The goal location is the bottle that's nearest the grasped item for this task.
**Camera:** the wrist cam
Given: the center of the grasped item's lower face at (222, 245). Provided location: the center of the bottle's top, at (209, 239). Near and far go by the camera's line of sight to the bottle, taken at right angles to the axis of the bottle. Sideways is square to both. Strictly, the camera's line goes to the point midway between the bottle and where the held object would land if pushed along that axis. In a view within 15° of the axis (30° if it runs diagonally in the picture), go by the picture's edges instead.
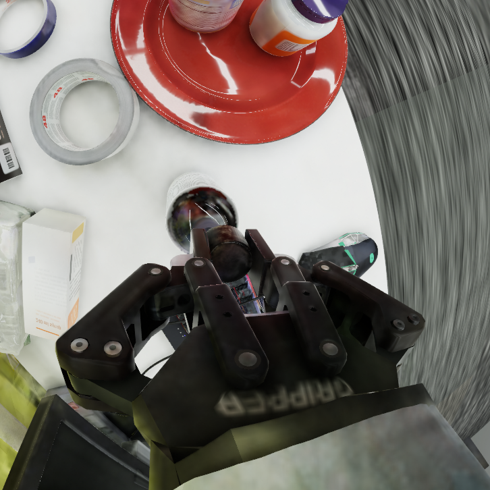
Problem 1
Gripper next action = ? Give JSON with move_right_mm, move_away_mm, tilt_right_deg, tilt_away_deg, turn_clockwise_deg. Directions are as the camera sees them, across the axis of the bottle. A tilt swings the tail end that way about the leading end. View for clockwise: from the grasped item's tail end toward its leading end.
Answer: {"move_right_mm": -6.2, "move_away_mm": 3.6, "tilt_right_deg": 2, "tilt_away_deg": -6, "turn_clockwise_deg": 0}
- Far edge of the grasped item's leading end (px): (229, 263)
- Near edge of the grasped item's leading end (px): (214, 226)
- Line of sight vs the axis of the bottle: 22°
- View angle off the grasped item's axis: 30°
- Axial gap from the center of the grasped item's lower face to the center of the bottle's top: 26 mm
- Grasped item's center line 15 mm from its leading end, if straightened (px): (227, 255)
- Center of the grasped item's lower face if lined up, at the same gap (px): (214, 254)
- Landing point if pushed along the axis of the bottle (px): (215, 230)
